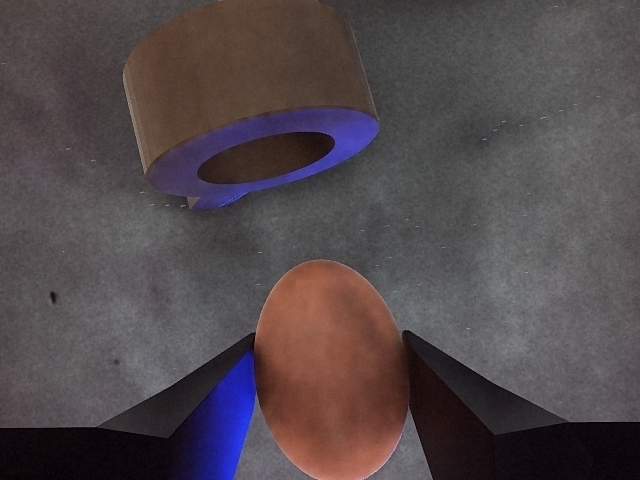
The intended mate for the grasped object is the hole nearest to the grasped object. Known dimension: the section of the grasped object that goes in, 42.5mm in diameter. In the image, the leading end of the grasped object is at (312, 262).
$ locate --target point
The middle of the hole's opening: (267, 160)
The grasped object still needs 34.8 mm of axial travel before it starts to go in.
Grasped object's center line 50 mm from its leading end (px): (342, 436)
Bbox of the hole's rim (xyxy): [197, 131, 334, 184]
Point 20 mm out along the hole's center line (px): (283, 221)
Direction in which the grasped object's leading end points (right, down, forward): [-0.17, -0.92, 0.35]
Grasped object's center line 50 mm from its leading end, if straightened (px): (355, 424)
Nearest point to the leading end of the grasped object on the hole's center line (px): (295, 267)
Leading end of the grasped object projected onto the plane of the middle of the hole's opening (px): (284, 156)
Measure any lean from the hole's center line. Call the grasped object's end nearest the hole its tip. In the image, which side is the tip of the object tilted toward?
Right
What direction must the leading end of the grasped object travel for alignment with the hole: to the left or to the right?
Left
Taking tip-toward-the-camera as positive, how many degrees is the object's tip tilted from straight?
-15 degrees
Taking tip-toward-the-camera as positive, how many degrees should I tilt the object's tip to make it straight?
15 degrees
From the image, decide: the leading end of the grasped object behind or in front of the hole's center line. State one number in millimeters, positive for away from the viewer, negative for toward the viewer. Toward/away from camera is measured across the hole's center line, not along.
-0.4
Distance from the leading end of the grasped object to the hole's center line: 5.6 mm
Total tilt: 16°
